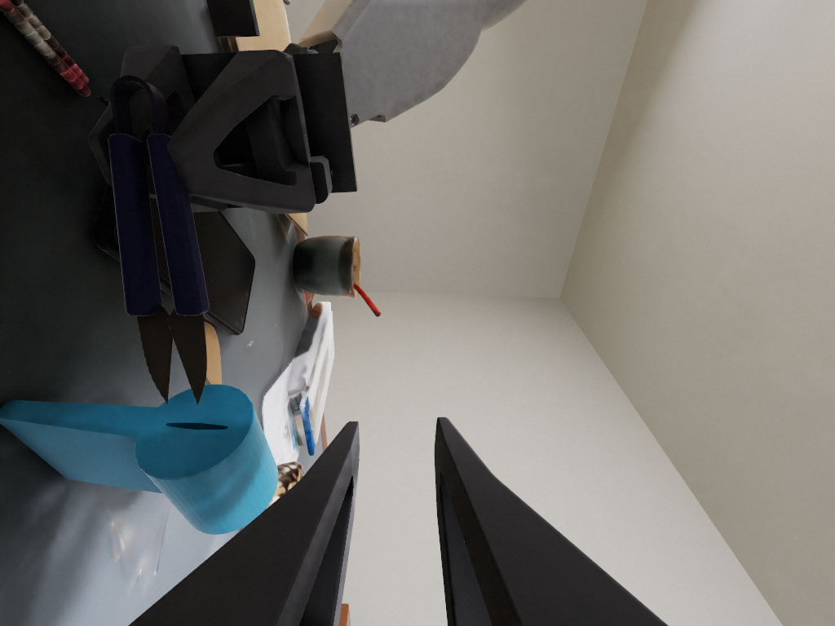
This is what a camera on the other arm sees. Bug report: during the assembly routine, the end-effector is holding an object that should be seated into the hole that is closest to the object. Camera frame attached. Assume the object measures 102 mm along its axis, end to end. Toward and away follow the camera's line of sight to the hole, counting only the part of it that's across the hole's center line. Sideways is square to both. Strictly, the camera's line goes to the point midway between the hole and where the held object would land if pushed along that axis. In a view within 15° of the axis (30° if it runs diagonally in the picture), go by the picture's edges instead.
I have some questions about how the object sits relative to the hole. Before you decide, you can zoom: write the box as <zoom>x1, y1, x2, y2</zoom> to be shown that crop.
<zoom>0, 200, 330, 530</zoom>
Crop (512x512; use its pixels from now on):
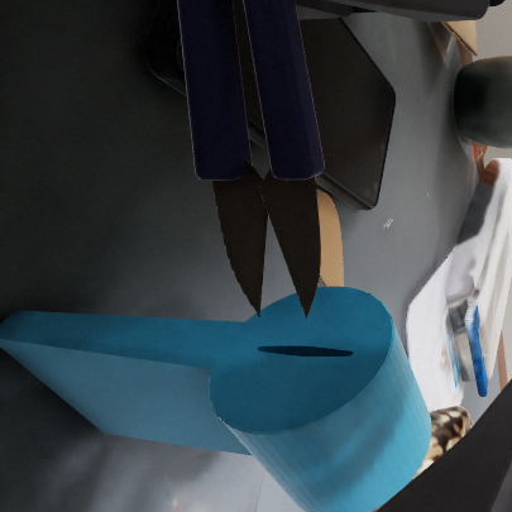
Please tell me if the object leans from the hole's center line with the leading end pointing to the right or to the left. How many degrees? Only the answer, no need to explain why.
18 deg left
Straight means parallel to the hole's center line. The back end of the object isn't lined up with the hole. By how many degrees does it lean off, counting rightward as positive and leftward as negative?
+18°
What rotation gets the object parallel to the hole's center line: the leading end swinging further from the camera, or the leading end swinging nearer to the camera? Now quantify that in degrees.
24 deg further
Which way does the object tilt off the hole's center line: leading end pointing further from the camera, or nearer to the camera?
Nearer
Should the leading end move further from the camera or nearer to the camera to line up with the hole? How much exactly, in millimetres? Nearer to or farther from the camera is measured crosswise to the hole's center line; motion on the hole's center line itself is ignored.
0.6 mm further
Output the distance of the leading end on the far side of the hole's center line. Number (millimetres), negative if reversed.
-0.6
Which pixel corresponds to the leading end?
(283, 318)
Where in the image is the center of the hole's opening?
(304, 351)
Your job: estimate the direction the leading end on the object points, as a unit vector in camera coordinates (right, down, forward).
[0.01, 0.98, 0.20]
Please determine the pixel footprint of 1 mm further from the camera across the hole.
3.2
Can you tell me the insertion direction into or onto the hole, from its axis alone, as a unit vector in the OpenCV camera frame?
[-0.05, 0.76, 0.65]
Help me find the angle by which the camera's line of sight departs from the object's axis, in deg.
69
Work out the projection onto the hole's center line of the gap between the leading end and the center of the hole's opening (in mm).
14.3
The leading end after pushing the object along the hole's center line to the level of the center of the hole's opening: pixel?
(304, 353)
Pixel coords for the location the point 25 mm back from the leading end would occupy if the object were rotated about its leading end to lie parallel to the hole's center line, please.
(237, 242)
